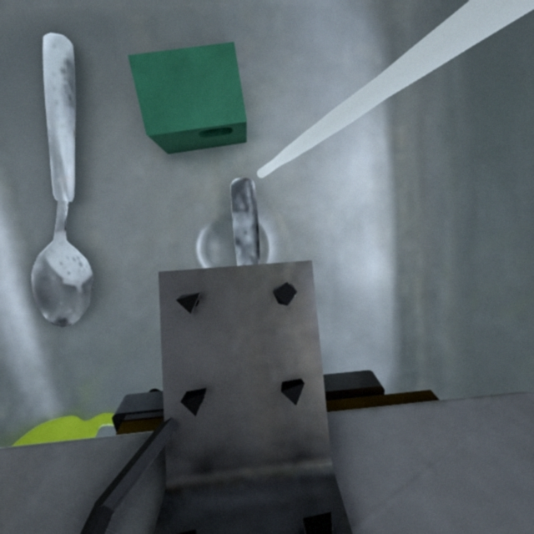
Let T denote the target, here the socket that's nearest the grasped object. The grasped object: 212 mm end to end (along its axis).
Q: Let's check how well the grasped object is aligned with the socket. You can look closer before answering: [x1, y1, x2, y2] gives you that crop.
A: [150, 100, 350, 300]
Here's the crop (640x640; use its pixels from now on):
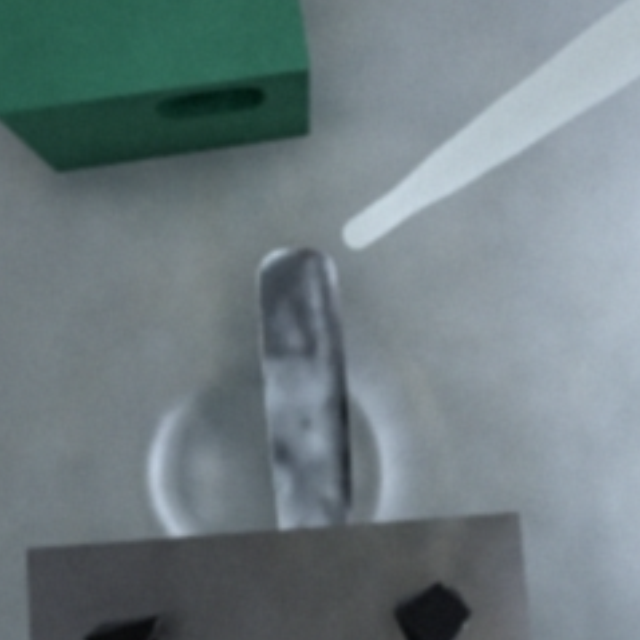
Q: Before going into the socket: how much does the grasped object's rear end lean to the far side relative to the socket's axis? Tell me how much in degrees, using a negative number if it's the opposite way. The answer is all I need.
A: -9.4
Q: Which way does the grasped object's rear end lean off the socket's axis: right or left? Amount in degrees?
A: 5.9° left
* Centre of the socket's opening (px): [211, 103]
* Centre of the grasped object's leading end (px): [295, 252]
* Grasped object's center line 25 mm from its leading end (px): [305, 376]
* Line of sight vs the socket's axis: 70.7°
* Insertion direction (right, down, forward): [-0.16, -0.97, -0.18]
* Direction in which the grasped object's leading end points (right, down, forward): [-0.07, -1.00, -0.01]
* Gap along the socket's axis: 29.5 mm
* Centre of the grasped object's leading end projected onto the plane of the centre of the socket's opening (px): [268, 95]
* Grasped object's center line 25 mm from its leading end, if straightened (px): [317, 376]
